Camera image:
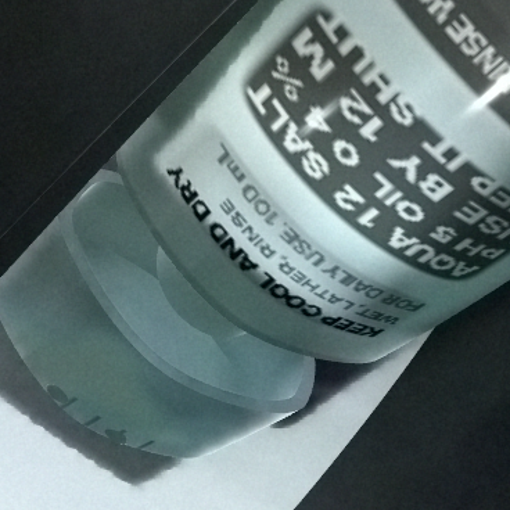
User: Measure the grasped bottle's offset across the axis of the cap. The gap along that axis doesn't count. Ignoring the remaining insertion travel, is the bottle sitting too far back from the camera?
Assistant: Yes.

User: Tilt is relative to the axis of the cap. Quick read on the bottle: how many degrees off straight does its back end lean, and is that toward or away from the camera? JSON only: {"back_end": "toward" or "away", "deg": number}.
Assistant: {"back_end": "toward", "deg": 6}
